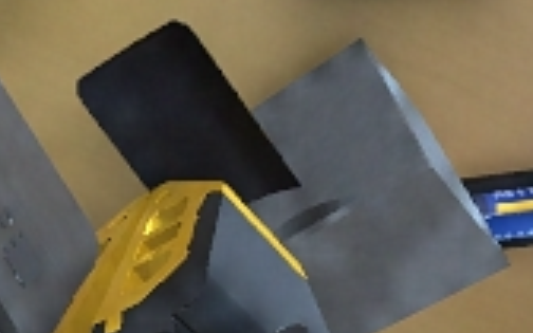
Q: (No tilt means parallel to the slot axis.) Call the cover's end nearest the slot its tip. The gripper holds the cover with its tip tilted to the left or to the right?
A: The tip is tilted to the left.
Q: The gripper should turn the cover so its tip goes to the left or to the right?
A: So the tip goes to the right.
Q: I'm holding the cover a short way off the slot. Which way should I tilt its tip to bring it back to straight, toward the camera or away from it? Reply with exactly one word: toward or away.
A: away
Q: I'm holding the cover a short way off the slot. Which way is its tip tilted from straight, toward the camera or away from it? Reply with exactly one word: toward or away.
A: toward
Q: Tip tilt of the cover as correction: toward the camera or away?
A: As correction, the tip should be tilted 5° away from the camera.
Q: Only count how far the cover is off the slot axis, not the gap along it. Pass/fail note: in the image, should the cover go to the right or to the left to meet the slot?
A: To the right
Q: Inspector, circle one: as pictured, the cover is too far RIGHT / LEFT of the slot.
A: Left
